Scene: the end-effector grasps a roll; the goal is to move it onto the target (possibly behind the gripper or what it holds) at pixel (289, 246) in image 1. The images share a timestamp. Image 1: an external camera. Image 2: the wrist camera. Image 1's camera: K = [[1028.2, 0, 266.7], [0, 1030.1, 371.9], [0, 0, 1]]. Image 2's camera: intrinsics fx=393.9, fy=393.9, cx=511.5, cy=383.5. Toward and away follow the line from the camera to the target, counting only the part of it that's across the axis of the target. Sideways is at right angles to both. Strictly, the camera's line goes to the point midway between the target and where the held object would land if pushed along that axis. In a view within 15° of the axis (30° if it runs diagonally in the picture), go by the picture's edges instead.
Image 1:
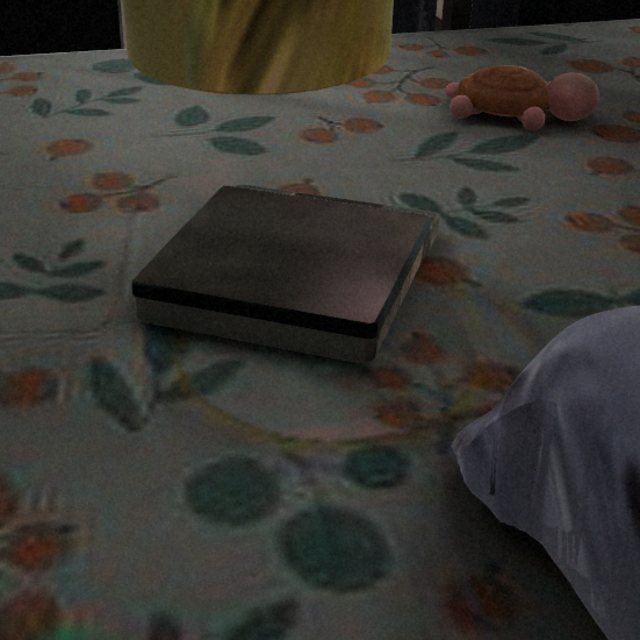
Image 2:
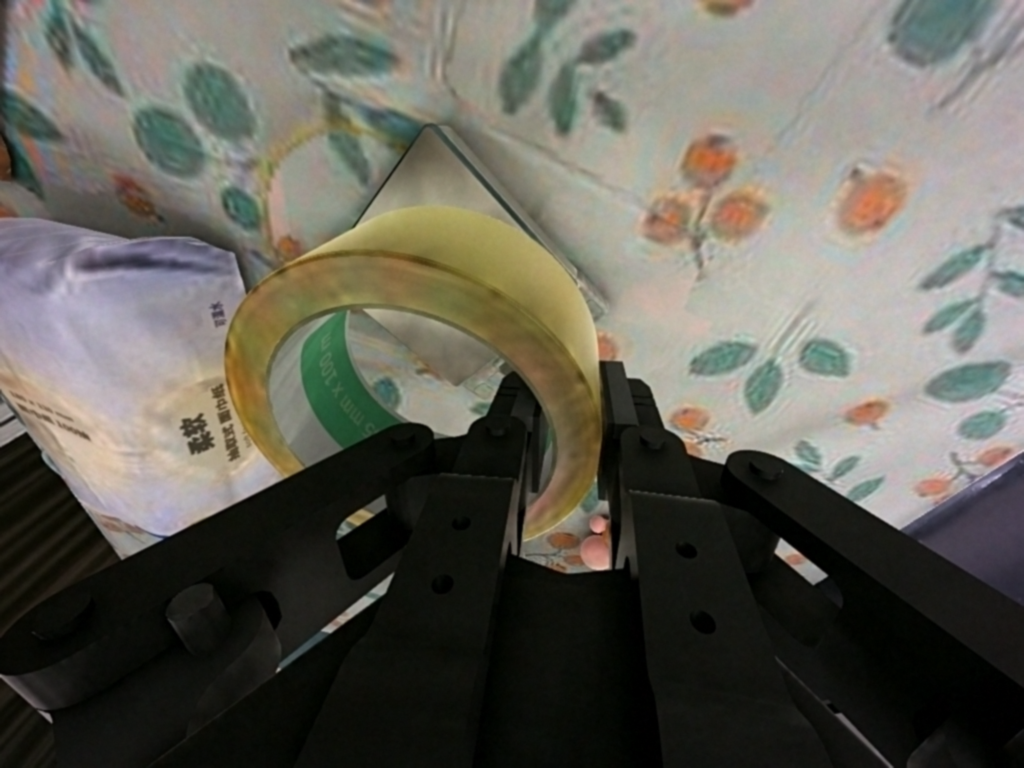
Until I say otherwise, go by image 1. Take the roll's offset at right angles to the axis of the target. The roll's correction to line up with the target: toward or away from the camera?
Toward
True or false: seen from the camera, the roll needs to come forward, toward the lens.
True
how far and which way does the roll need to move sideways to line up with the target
12.5 mm right
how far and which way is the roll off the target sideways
12.5 mm left
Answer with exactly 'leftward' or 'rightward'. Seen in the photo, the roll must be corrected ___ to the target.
rightward
